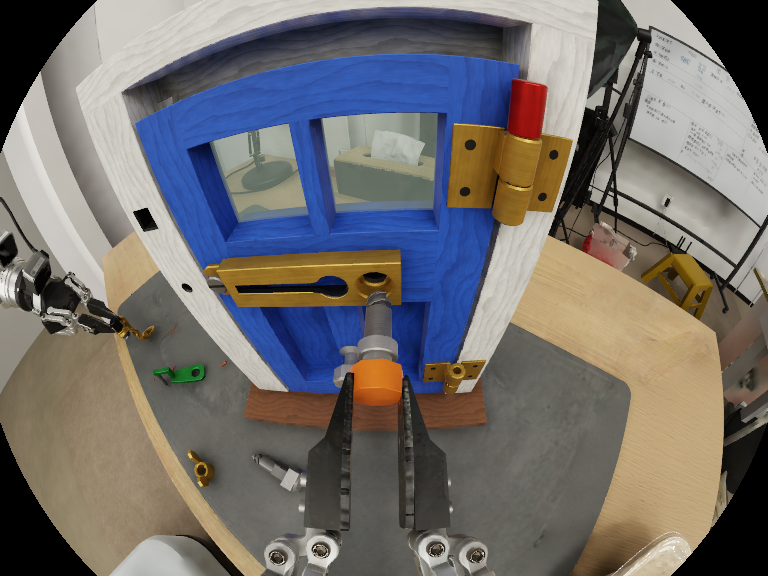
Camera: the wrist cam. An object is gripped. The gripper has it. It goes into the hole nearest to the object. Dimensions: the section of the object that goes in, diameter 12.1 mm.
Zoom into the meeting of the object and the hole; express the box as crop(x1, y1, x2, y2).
crop(310, 240, 430, 360)
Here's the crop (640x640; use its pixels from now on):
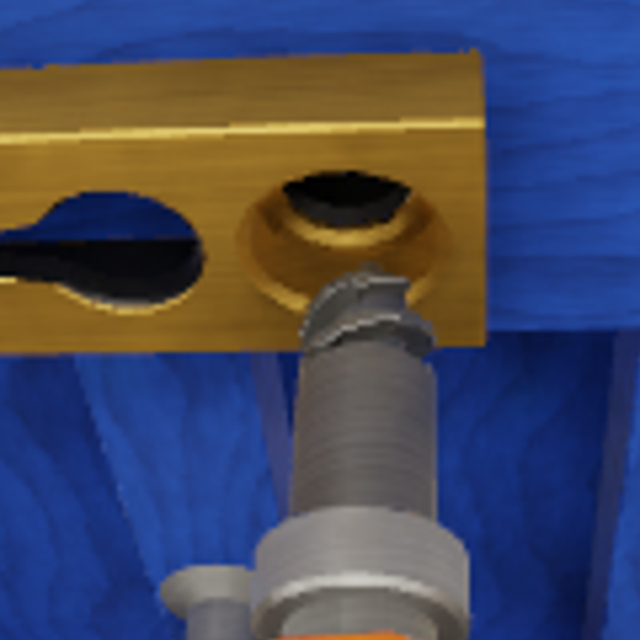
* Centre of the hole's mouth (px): (343, 245)
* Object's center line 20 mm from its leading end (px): (364, 444)
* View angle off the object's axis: 48 degrees
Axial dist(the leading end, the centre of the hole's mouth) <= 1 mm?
Yes
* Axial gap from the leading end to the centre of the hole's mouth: 0 mm
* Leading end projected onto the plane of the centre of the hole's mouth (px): (369, 264)
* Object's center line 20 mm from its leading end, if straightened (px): (365, 444)
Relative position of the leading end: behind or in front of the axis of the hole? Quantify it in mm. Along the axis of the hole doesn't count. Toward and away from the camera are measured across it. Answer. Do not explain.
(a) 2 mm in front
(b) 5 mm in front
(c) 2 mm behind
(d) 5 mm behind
c
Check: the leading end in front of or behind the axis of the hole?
Behind
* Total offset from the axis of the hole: 3 mm
